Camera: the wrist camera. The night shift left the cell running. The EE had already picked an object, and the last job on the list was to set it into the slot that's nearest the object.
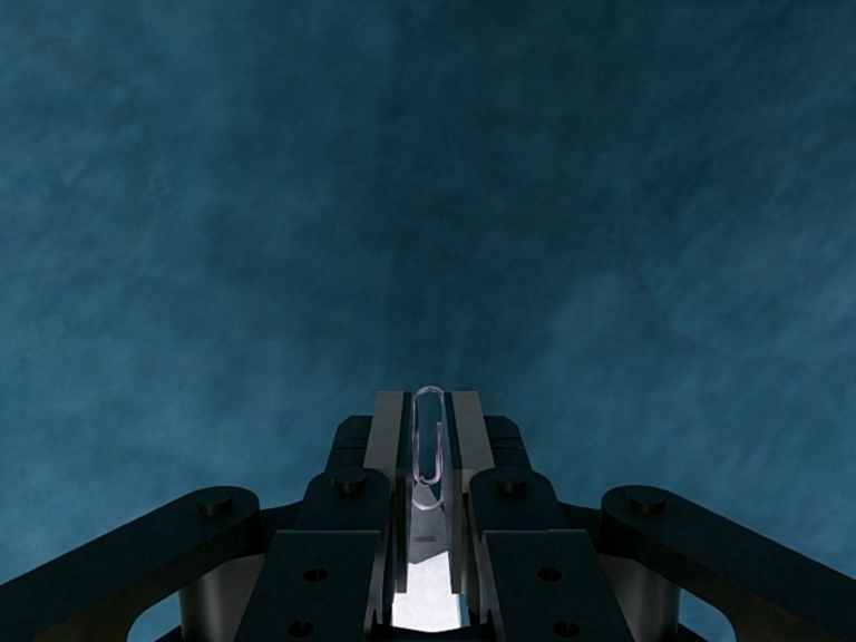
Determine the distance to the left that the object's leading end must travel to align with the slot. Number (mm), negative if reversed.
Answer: 3

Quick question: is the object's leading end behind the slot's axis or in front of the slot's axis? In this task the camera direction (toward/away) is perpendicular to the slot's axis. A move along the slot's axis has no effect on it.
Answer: behind

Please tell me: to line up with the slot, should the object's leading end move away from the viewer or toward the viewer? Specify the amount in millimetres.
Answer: 5 mm toward
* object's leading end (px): (427,510)
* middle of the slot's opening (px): (417,539)
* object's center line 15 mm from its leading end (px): (427,448)
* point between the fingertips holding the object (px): (428,452)
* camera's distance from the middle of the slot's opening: 17.0 cm
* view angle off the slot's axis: 54°
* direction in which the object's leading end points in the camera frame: [0.00, 0.93, 0.37]
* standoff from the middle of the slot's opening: 4 mm
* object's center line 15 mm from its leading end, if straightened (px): (420,448)
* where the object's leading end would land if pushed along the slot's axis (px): (429,524)
